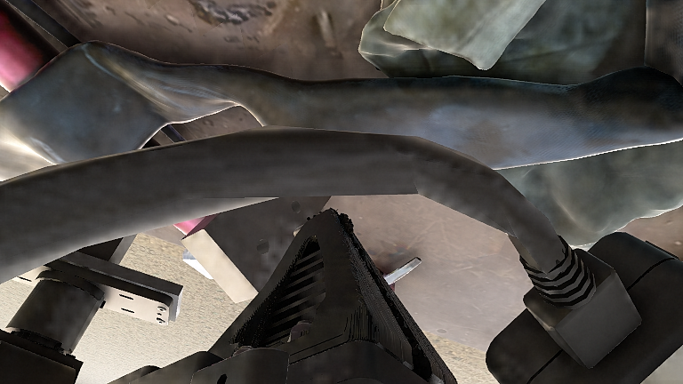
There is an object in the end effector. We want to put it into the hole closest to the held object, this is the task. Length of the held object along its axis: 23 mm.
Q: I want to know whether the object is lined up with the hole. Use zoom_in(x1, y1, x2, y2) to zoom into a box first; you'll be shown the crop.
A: zoom_in(230, 190, 330, 290)
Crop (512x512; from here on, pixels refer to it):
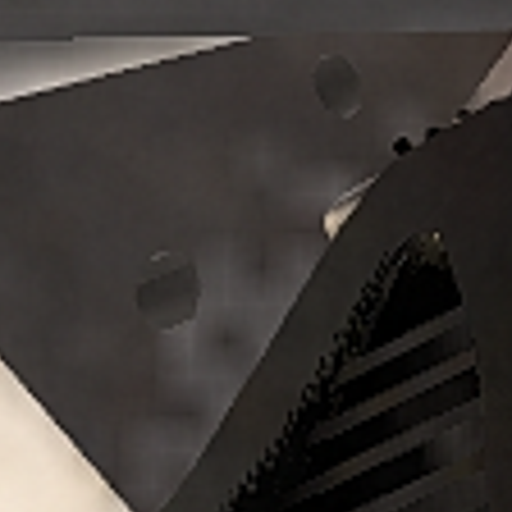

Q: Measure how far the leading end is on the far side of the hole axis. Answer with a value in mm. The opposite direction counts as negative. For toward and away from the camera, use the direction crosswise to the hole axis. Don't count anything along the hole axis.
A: 2.1

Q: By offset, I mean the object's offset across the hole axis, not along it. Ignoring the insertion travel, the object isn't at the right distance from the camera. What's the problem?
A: It's too far from the camera.

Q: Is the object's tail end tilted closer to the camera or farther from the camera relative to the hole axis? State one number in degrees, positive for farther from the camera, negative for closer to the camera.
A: -1
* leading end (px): [339, 223]
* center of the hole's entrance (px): [170, 291]
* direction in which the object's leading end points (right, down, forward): [-0.73, 0.32, 0.60]
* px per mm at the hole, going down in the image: 11.2
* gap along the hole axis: 20.4 mm
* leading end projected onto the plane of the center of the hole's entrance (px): [186, 285]
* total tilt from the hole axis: 2°
